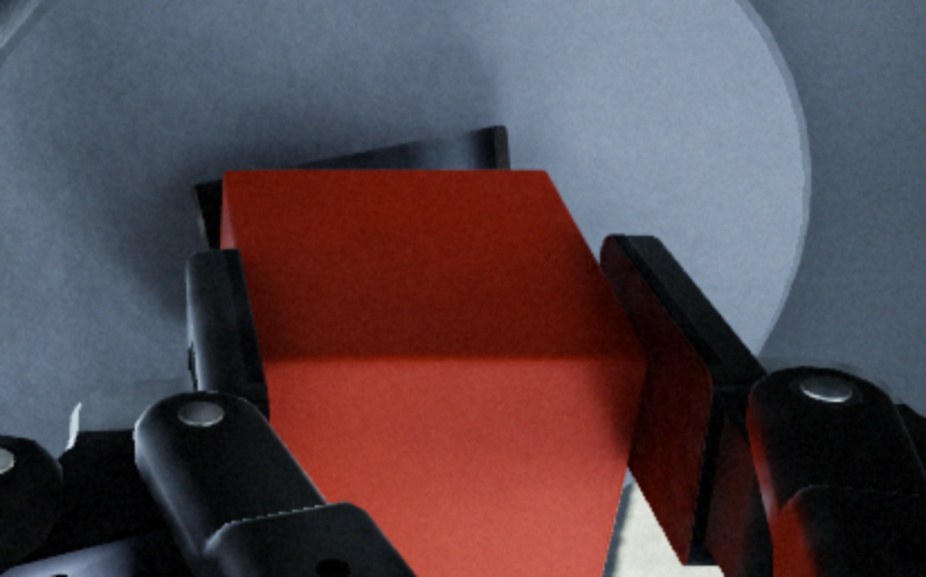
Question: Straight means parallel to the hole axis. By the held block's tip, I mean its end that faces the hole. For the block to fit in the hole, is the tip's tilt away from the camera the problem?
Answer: Yes

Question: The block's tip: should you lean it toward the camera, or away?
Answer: toward

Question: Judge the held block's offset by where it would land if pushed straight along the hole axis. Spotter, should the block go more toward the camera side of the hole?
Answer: No

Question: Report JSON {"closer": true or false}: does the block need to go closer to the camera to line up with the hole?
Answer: {"closer": false}

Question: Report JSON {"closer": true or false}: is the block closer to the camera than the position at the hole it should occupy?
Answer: {"closer": true}

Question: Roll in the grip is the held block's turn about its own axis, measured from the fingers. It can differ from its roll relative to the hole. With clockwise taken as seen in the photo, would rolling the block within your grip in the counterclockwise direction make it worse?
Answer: No

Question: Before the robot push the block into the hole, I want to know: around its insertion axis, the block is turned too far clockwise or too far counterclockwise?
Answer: Too far clockwise

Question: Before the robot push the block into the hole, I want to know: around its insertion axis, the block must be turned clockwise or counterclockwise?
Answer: Counterclockwise

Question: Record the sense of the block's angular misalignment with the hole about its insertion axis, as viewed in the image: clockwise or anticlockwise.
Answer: clockwise
